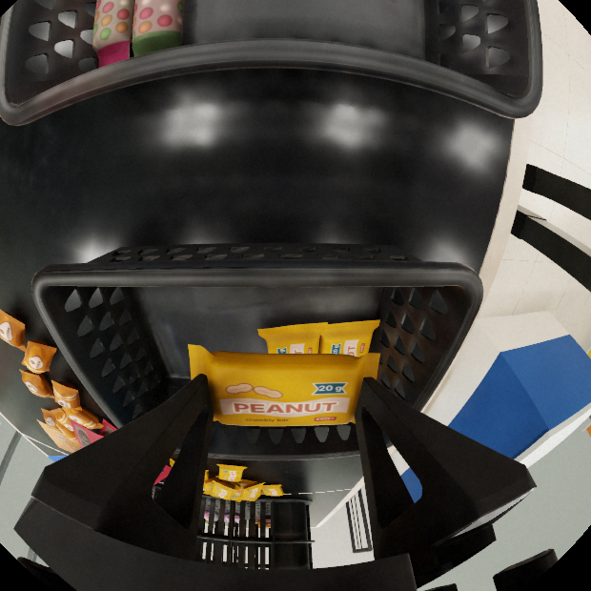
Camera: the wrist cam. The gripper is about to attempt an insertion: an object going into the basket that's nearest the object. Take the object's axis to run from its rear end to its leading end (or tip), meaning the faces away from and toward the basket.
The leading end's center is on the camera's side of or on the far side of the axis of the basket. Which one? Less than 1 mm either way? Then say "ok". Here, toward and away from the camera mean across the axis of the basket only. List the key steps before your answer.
Leading end at (284, 382), basket at (248, 408)
Gap along the axis ≈ 3.2 mm
Pushed straight in, it lands at (284, 376)
Its miss has a component of 33.6 px towards the camera
Scale that way ≈ 1.21 px/mm
Offset = 33.6 / 1.21 = 27.8 mm
Final answer: camera's side
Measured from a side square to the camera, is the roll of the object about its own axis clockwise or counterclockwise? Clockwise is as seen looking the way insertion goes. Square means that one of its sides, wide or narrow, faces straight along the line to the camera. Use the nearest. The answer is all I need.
clockwise
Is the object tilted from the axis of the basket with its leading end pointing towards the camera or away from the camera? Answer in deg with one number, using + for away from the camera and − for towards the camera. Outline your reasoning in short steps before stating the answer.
If it were straight, the object would be seen about 53° from end-on
It's seen about 43° from end-on
Its rear end leans 53 - 43 = 10° towards the camera, so its leading end points away from the camera
Final answer: 10
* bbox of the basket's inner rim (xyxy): [32, 285, 480, 448]
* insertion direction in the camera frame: [-0.03, -0.52, 0.85]
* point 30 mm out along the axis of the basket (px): (244, 464)
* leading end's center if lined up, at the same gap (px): (247, 414)
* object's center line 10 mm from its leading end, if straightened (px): (285, 402)
